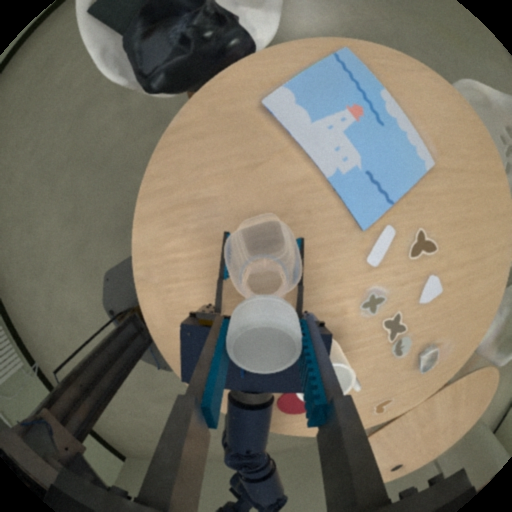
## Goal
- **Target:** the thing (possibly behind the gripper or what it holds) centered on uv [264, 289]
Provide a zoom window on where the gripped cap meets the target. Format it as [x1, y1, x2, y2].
[190, 260, 330, 400]
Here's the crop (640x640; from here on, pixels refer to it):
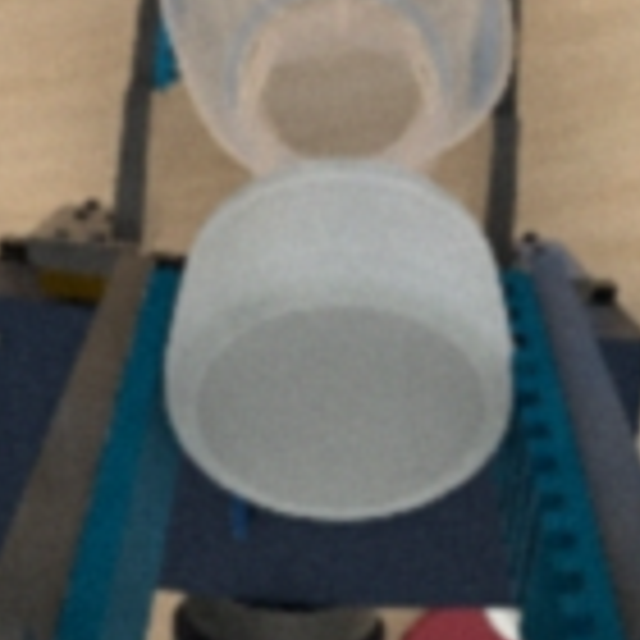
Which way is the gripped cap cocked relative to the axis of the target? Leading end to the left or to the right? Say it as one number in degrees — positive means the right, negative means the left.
0
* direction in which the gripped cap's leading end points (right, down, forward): [0.03, -0.33, 0.94]
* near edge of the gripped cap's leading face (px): (338, 150)
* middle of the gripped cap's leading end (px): (340, 278)
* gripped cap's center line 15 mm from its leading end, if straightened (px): (341, 356)
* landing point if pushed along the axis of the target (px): (339, 186)
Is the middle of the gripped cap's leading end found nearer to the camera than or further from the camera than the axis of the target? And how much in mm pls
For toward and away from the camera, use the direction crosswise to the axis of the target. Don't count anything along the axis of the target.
7.4 mm further
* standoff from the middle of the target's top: 23.7 mm
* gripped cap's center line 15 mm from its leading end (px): (340, 369)
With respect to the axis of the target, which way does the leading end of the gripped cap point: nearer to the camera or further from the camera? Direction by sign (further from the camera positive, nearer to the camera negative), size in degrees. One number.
-6
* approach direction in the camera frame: [0.03, -0.23, 0.97]
